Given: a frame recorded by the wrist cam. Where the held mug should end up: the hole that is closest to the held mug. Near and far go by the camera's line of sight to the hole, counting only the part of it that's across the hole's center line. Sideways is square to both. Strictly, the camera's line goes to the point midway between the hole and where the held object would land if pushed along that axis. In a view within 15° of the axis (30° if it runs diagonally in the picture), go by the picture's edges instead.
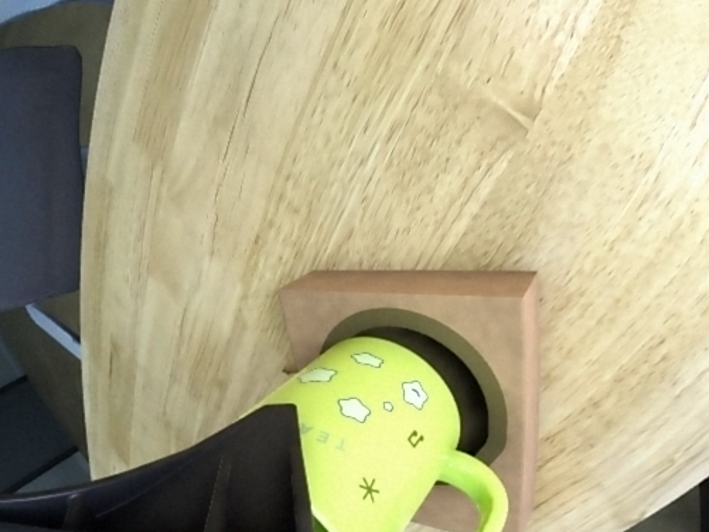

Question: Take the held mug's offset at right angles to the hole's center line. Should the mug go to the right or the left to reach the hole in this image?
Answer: The right
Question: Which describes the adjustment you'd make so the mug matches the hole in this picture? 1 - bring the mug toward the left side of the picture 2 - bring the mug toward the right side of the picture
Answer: 2
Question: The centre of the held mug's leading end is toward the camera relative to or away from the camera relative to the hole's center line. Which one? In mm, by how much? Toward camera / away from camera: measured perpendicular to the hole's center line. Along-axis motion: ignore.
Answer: away, 7.0 mm
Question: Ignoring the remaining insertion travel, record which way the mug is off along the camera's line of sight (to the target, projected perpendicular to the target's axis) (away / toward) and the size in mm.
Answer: Away, 7.0 mm
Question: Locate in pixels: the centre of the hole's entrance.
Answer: (405, 405)
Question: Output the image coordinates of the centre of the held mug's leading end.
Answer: (385, 407)
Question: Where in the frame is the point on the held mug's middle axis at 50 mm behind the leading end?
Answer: (330, 467)
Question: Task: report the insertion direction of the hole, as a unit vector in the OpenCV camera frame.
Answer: [0.55, -0.35, 0.76]
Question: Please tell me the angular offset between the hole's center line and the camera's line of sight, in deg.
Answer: 44°
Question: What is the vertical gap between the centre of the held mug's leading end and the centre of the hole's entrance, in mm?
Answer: 3.1 mm
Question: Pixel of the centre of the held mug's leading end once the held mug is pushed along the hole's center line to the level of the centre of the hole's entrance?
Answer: (388, 404)
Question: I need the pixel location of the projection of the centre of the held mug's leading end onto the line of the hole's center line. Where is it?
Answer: (403, 409)
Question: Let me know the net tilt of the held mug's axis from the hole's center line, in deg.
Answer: 1°
